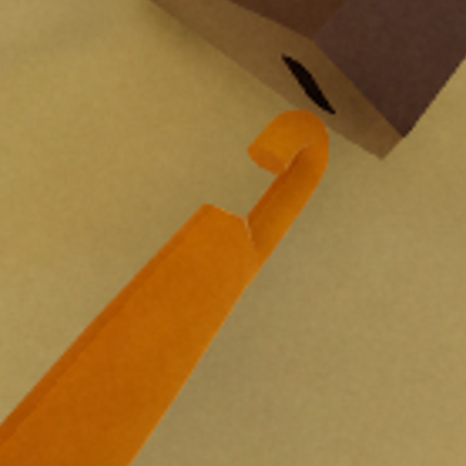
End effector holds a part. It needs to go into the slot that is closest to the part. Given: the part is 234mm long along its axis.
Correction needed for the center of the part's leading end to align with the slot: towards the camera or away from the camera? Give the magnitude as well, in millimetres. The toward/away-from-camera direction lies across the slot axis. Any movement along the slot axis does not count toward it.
Can't tell exactly from this view: somewhere between 2.0 mm towards and 9.0 mm away. A closer look or another angle would help.
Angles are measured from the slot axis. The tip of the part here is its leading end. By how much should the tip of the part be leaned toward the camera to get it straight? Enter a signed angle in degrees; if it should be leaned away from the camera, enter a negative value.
23.2°
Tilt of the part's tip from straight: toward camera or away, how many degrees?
Away, 23.2°
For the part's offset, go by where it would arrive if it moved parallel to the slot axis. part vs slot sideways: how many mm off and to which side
6.0 mm, right
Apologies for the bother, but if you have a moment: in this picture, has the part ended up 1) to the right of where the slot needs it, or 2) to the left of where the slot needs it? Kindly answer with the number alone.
1
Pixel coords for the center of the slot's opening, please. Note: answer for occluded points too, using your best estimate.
[309, 85]
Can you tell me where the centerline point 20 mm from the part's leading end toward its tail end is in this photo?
[250, 214]
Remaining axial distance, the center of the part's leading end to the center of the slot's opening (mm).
5.4 mm
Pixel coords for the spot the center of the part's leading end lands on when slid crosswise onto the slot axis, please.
[290, 107]
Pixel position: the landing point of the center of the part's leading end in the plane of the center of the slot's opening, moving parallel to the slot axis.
[337, 102]
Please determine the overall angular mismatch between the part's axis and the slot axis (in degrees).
23.2°
